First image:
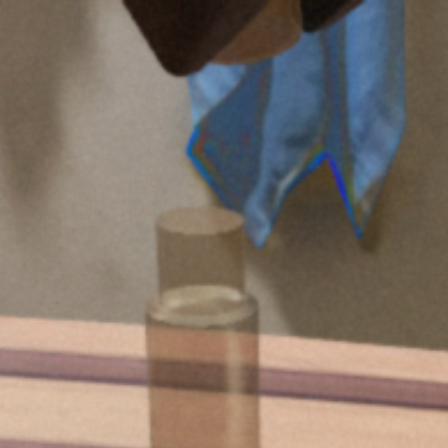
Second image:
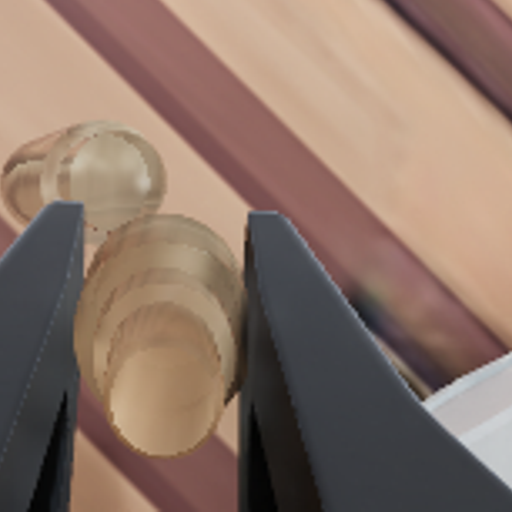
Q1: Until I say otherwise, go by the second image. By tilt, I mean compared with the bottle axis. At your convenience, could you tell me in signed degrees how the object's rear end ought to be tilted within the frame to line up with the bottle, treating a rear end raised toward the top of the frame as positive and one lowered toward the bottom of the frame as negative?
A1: +9°
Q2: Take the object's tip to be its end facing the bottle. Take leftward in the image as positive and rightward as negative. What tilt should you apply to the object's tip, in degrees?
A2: 11°
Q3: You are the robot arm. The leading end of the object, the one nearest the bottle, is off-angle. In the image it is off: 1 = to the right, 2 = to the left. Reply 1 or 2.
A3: 1
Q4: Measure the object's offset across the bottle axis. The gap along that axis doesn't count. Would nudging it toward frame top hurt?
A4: No
